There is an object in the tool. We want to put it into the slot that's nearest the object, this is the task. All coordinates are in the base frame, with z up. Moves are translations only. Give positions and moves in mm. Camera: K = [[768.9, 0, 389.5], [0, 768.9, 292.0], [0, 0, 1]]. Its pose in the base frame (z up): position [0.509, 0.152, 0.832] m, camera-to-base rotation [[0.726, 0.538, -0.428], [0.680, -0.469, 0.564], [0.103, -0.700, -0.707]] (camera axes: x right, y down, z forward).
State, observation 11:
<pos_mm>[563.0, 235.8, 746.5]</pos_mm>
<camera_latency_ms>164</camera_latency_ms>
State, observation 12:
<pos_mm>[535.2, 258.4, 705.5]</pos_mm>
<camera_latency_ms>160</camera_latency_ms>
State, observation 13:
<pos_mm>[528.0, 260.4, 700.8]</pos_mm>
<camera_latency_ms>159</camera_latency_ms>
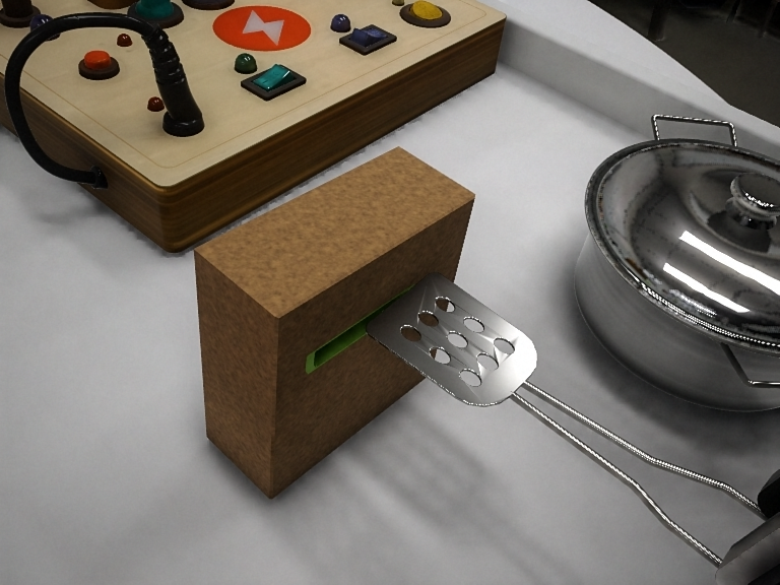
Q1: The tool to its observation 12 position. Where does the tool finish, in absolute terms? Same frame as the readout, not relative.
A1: [535.2, 258.4, 705.5]

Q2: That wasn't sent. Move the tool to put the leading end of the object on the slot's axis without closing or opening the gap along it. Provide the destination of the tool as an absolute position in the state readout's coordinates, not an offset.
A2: [528.0, 248.5, 698.5]

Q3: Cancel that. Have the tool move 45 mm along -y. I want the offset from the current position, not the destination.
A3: [0.0, -45.0, 0.0]
